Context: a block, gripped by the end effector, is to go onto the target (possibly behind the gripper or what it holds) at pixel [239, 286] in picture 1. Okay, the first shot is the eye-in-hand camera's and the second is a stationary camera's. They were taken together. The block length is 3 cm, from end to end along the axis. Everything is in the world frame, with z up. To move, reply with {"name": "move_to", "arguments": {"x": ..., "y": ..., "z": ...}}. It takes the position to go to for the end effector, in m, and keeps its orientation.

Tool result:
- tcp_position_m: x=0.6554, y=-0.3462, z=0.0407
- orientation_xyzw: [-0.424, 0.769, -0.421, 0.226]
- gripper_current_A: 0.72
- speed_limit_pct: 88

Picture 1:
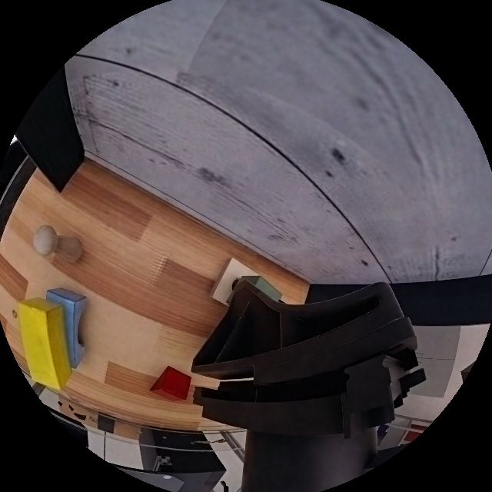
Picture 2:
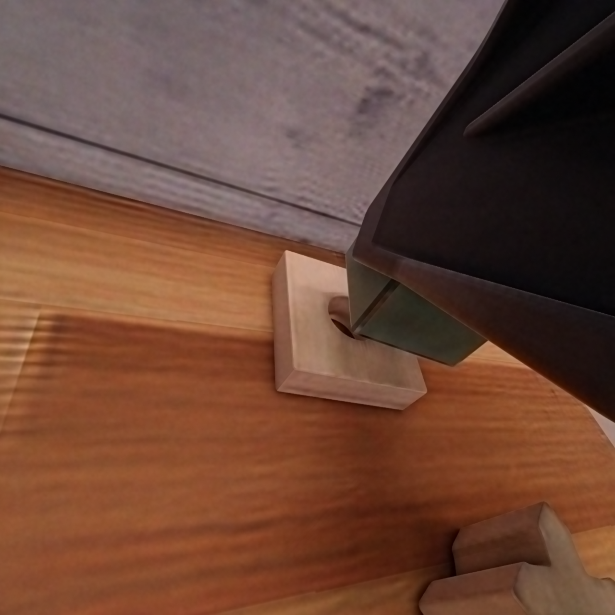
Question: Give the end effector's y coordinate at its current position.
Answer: -0.3462 m
